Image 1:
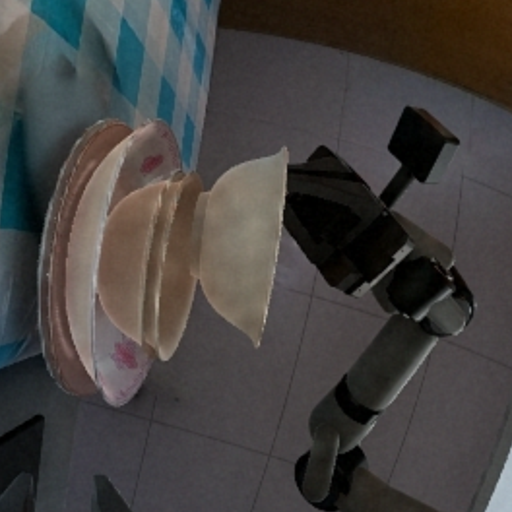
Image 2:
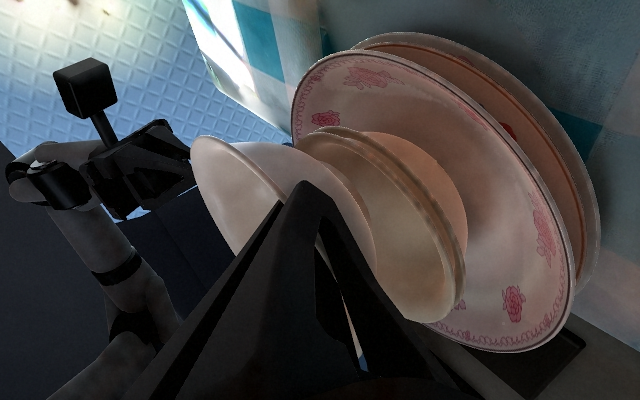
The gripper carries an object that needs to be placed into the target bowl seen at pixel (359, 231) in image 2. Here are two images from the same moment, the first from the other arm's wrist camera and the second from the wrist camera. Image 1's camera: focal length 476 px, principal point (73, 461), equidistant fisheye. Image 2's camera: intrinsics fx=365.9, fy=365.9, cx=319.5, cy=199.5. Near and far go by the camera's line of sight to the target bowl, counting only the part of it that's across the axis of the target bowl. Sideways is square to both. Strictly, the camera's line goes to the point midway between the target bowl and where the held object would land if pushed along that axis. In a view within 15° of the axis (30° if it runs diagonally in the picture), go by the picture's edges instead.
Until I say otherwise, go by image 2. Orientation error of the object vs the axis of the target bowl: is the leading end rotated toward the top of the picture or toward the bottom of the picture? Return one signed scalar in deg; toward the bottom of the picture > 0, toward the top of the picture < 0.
-1
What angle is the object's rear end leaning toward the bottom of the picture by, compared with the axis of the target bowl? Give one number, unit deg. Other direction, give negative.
1
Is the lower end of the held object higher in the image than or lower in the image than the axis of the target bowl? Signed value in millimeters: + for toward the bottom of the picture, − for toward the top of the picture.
-18.9
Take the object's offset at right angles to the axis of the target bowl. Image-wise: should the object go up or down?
Down
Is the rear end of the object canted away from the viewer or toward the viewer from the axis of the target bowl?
toward
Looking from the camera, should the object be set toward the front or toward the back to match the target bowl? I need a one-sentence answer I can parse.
It should be set toward the back.
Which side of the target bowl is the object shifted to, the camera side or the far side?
The camera side, 10.9 mm.
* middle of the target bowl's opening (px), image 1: (183, 265)
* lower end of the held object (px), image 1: (197, 234)
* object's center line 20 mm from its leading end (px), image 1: (232, 239)
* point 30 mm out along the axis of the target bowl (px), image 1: (233, 276)
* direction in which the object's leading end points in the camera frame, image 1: [-0.93, -0.23, 0.29]
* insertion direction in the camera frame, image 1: [-0.91, -0.28, 0.31]
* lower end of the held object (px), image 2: (335, 203)
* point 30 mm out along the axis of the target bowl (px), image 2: (315, 266)
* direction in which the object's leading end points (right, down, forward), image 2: [0.73, -0.52, 0.44]
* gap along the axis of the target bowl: 6.2 mm
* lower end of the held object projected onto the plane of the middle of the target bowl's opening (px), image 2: (344, 196)
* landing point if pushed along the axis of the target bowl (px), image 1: (186, 232)
